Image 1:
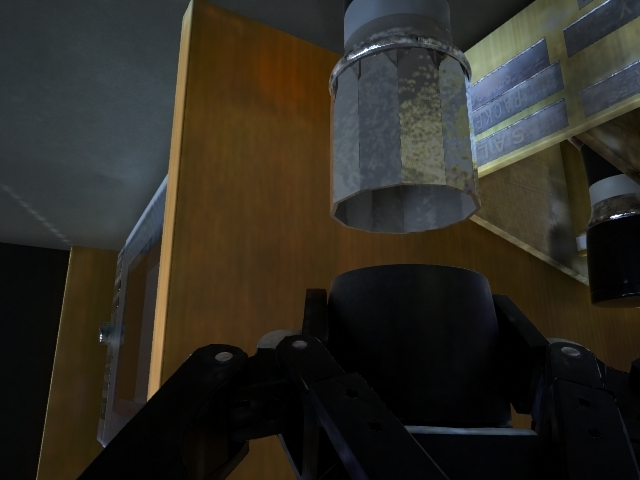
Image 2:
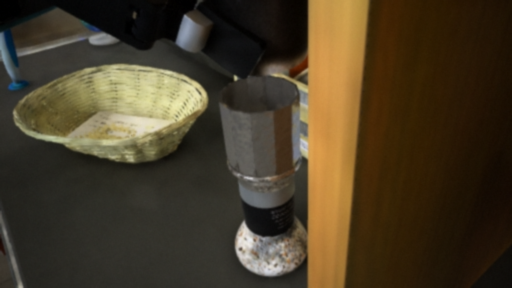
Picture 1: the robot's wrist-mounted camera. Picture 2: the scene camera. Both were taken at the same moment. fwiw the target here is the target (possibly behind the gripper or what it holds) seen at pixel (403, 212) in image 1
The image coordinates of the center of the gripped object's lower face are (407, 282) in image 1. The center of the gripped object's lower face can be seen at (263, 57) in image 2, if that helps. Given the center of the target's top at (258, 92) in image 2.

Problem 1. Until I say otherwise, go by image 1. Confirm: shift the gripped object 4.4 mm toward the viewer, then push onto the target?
Yes. It's already straight, so go ahead.
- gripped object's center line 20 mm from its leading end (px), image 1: (409, 343)
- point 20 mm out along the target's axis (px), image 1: (407, 270)
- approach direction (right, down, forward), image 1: [0.00, -0.96, 0.29]
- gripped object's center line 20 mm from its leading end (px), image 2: (260, 22)
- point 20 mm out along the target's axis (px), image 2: (256, 62)
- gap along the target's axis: 23.2 mm
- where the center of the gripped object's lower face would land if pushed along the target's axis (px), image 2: (265, 92)
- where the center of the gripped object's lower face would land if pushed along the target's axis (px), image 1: (403, 216)

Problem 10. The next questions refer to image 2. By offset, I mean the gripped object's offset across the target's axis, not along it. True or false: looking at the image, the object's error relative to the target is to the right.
True

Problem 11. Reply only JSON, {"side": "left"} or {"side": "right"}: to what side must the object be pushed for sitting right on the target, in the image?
{"side": "left"}

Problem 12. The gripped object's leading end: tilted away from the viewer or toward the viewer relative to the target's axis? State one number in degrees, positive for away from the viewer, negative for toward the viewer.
1
